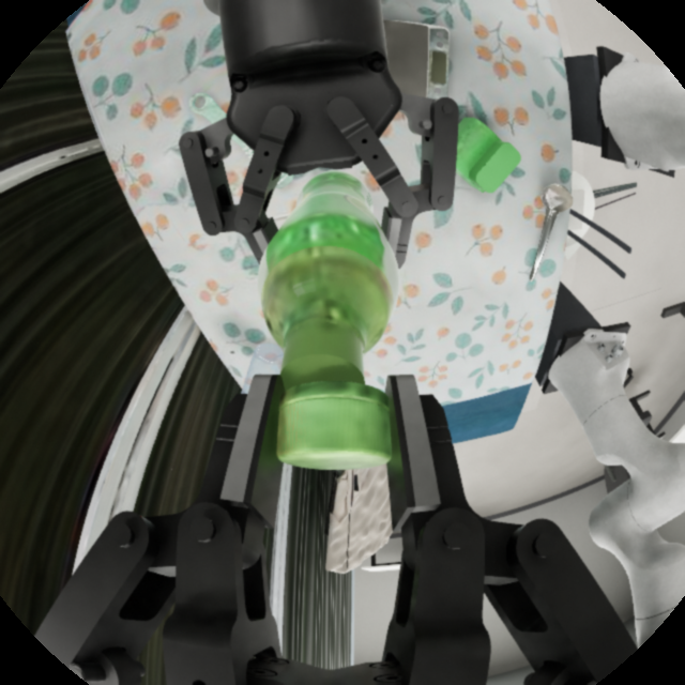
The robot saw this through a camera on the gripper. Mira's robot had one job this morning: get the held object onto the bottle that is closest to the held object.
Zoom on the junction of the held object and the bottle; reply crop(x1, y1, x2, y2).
crop(200, 300, 420, 520)
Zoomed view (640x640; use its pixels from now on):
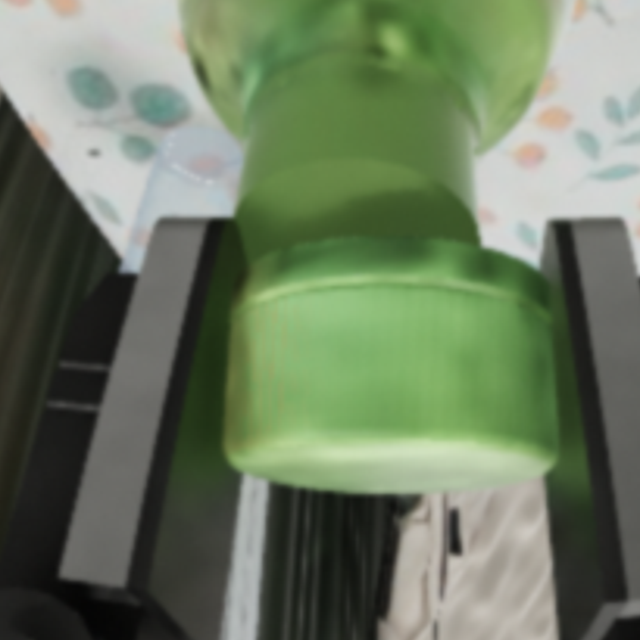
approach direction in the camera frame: [0.00, -0.66, 0.75]
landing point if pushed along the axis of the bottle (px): (393, 252)
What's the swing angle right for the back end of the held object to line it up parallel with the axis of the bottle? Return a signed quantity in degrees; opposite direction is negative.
-1.2
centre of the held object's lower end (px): (392, 301)
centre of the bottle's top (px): (354, 249)
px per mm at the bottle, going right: 10.0
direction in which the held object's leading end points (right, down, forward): [0.00, -0.84, 0.54]
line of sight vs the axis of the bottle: 50.0 degrees
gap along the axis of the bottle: 6.1 mm
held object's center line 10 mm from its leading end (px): (391, 401)
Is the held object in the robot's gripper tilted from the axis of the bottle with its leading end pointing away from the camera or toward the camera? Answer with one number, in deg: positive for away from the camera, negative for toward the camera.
-15.9
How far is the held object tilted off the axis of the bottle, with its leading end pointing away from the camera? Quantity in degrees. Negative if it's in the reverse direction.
-15.9
